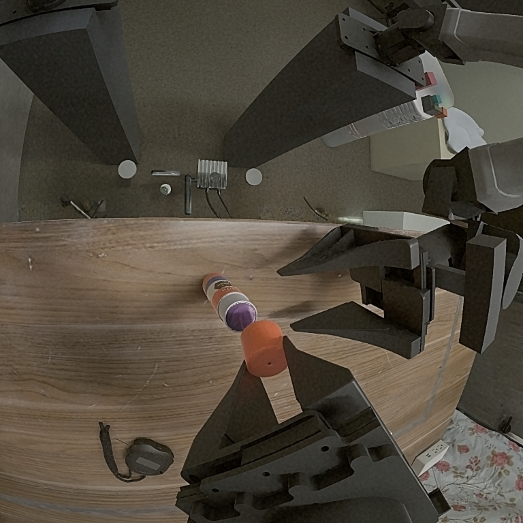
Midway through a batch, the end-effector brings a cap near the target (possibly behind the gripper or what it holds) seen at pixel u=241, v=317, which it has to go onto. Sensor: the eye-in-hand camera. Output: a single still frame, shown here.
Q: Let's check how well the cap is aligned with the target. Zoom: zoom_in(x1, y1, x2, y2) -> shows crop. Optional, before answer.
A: zoom_in(200, 280, 300, 380)
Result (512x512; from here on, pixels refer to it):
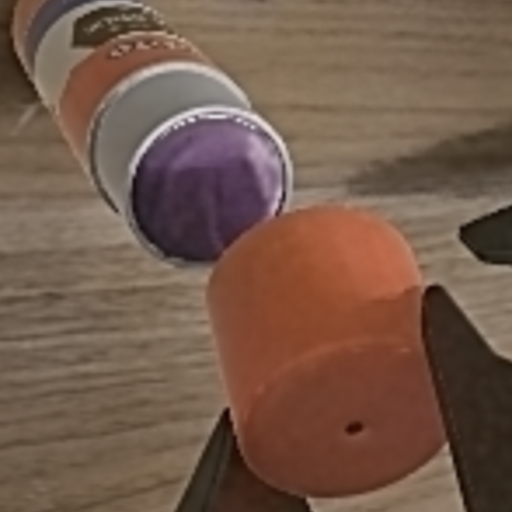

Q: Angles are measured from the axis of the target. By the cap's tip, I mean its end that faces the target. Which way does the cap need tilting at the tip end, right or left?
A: Left

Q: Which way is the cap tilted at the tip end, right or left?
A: Right

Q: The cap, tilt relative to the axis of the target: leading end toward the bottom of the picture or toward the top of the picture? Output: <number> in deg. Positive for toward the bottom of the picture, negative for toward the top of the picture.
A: -16

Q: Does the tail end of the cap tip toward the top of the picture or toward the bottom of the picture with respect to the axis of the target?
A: down

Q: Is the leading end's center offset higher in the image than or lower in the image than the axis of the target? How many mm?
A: 5.9 mm lower

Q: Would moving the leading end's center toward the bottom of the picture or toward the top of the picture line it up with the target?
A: up
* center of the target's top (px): (209, 190)
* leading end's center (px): (311, 289)
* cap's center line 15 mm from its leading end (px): (336, 370)
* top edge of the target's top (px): (208, 105)
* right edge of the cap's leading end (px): (414, 283)
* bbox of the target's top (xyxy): [123, 107, 293, 269]
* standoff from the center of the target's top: 23.2 mm
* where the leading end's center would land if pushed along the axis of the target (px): (253, 223)
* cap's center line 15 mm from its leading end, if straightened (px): (356, 340)
